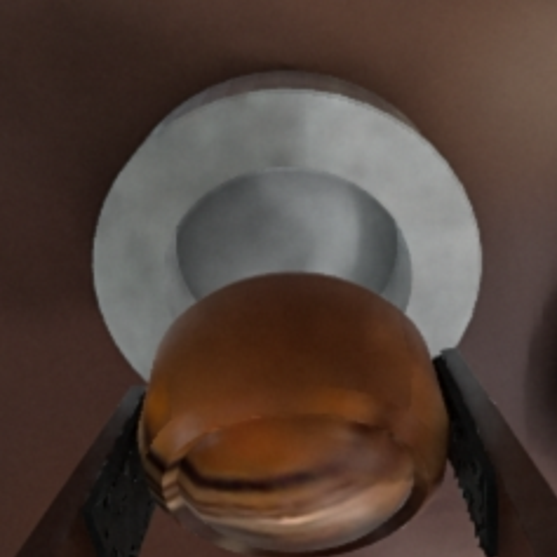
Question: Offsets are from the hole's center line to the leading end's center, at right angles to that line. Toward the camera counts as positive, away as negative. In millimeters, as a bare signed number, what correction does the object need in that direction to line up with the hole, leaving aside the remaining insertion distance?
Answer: 7.7
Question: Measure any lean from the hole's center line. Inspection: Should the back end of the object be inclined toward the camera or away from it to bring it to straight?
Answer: The back end should be inclined 8.5° toward the camera.
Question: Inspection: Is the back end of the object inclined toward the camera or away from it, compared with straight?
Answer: The back end is inclined 8.5° away from the camera.
